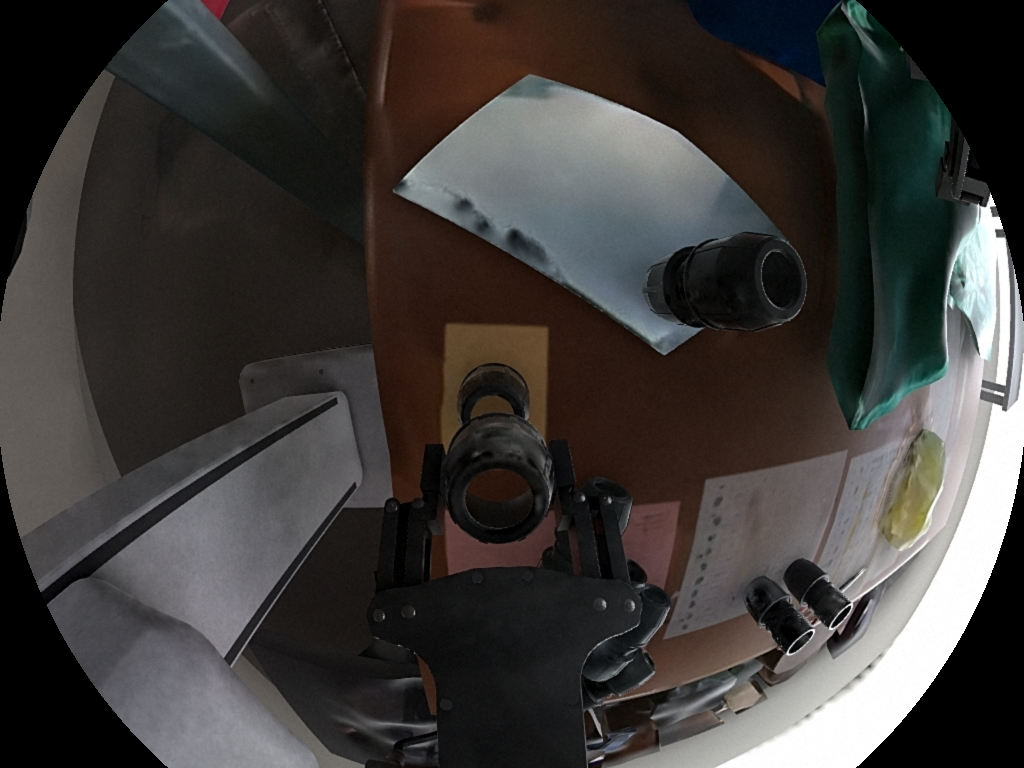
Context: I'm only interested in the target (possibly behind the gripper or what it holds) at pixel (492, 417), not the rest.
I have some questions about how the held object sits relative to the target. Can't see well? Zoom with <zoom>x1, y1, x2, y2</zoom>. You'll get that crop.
<zoom>400, 360, 600, 560</zoom>
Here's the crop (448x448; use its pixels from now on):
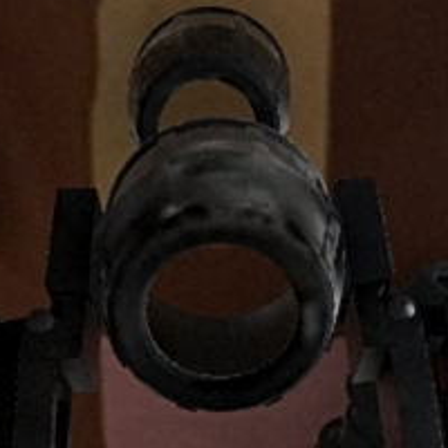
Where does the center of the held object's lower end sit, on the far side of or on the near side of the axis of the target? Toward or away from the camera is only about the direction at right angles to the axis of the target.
far side
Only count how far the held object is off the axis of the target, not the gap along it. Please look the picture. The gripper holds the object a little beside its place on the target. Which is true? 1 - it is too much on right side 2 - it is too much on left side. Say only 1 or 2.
1
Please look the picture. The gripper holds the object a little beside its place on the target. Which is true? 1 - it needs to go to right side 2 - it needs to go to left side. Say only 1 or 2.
2
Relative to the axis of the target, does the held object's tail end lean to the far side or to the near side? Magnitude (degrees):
near side, 6°
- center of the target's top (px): x=208, y=127
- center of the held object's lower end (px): x=219, y=228
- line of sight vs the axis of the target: 16°
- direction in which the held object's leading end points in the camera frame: [-0.04, -0.08, 1.00]
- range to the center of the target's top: 19.1 cm
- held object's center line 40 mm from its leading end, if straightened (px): x=219, y=328
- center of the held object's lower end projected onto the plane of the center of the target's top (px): x=219, y=175
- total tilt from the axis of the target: 6°
